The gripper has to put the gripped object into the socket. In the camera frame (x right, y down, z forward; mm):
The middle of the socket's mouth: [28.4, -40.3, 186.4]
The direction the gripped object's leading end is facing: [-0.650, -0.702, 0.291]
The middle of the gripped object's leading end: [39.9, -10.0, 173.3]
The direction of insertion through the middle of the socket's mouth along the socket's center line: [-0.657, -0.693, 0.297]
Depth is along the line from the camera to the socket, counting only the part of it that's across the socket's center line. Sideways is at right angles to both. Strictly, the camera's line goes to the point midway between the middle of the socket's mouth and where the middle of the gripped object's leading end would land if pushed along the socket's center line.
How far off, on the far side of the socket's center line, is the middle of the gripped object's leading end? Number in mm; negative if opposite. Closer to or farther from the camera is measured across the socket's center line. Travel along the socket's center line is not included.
-6.4
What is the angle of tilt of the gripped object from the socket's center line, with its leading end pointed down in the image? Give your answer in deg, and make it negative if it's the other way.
-0.7
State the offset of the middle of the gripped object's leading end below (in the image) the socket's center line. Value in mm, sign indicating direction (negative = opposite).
+11.3
